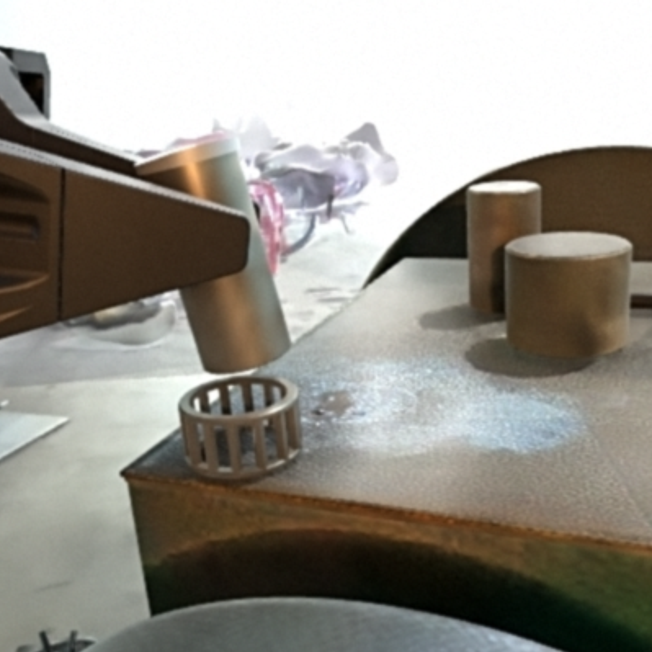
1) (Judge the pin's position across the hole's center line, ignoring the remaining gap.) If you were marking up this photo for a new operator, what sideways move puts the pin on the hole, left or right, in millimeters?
Left, 3.0 mm
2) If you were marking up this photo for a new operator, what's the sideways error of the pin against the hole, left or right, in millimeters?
Right, 3.0 mm
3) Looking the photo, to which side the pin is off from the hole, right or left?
Right
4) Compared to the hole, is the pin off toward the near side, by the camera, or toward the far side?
Toward the far side, 9.7 mm.
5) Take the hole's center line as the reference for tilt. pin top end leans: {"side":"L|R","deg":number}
{"side":"L","deg":9.5}
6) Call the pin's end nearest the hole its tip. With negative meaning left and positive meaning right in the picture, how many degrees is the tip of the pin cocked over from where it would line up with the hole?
9.5°
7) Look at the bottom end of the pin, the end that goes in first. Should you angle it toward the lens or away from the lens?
away
